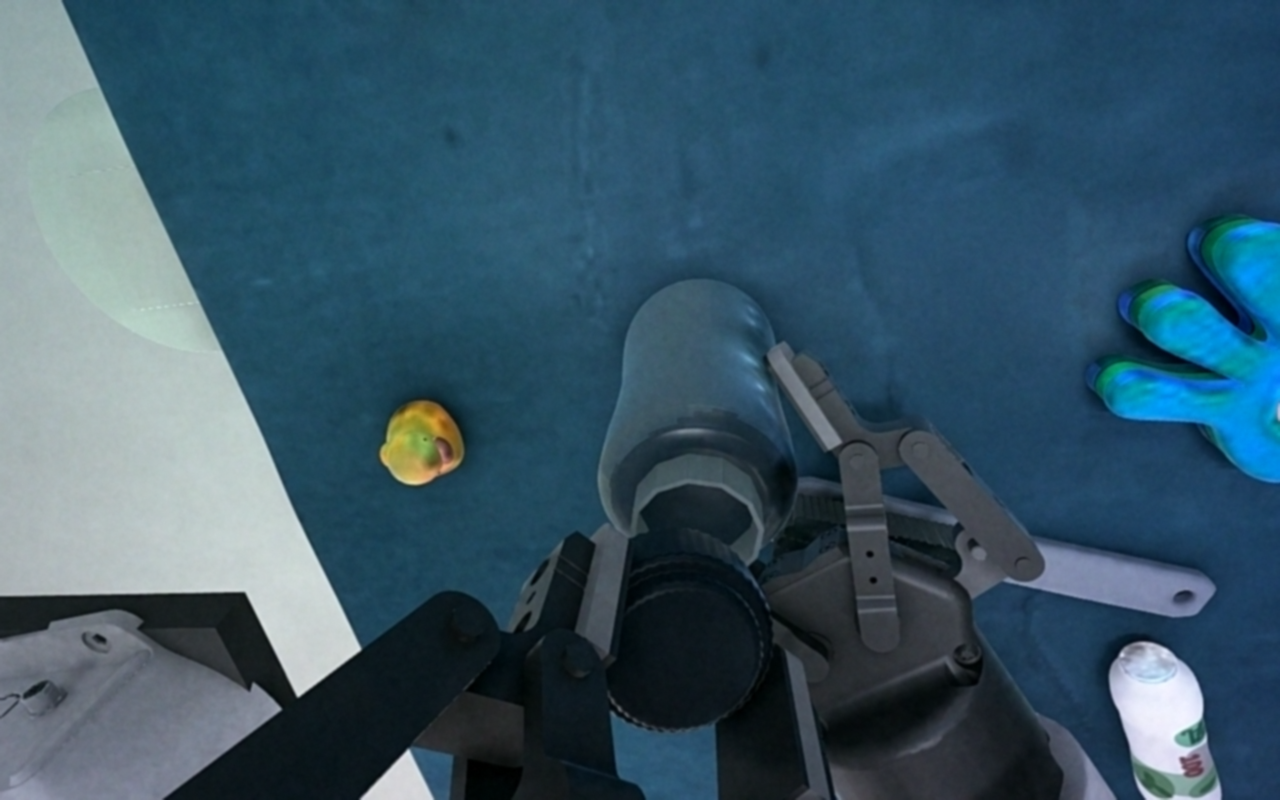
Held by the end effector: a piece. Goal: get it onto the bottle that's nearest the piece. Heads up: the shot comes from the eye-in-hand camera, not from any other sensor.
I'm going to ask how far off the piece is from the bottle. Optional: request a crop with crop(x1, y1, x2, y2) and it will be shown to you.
crop(460, 400, 860, 800)
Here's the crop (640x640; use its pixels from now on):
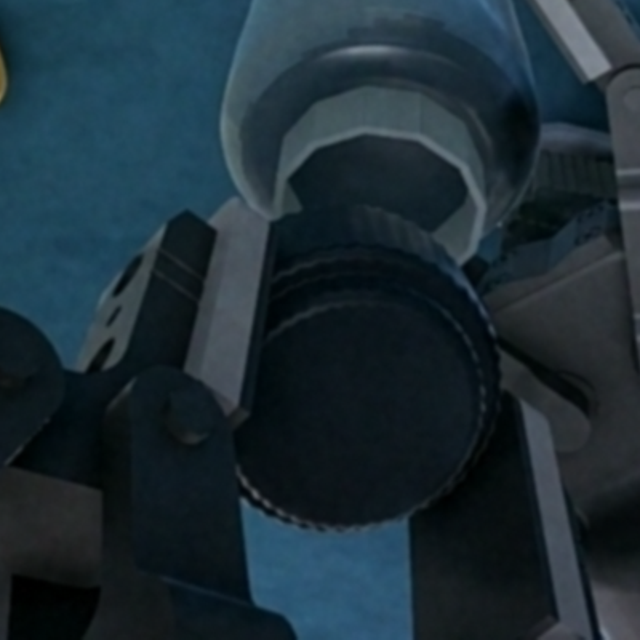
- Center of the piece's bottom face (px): (334, 338)
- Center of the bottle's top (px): (376, 215)
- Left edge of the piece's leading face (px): (189, 338)
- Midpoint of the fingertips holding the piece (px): (345, 372)
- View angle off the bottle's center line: 39 degrees
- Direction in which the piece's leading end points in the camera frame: [-0.08, -0.18, 0.98]
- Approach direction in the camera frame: [0.09, -0.47, 0.88]
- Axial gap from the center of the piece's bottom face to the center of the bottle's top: 28.6 mm
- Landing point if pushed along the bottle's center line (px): (343, 211)
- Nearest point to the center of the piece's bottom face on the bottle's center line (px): (372, 342)
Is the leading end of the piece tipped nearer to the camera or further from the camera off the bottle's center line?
Further
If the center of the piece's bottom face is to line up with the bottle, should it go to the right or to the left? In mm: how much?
Right, 5.5 mm
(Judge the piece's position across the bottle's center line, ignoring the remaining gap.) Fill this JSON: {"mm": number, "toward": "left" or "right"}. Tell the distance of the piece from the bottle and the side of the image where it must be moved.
{"mm": 5.5, "toward": "right"}
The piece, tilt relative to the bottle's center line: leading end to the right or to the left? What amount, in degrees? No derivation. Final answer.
Left, 9 degrees
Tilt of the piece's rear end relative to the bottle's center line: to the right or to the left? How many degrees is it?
Right, 9 degrees
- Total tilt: 20 degrees
